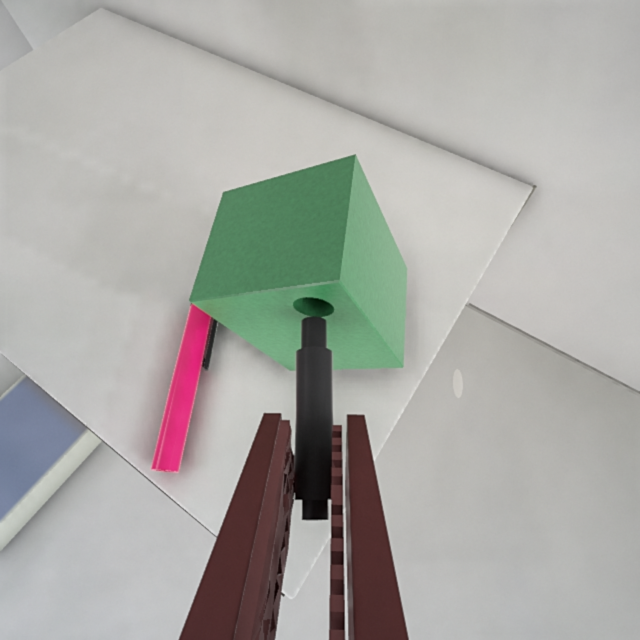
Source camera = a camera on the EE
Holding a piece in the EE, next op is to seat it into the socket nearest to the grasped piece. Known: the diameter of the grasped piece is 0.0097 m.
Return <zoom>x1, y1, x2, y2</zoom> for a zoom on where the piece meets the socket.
<zoom>220, 270, 400, 450</zoom>
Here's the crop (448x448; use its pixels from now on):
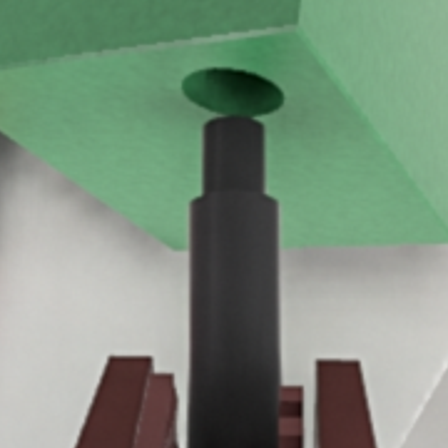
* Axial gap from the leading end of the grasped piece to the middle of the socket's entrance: 3 mm
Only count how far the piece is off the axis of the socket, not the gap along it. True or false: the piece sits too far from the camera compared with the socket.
True
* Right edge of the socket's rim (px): (284, 101)
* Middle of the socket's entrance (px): (232, 93)
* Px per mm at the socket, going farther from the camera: 4.2
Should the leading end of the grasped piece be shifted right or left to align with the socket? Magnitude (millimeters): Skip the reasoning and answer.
Left, 1 mm
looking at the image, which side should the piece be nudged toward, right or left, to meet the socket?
left
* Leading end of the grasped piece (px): (233, 128)
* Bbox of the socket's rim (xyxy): [181, 67, 285, 117]
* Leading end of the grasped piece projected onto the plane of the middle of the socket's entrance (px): (237, 103)
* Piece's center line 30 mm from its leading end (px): (235, 412)
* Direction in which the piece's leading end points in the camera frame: [-0.01, -0.91, 0.41]
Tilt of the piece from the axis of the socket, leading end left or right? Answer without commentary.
Left
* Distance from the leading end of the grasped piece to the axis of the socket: 2 mm
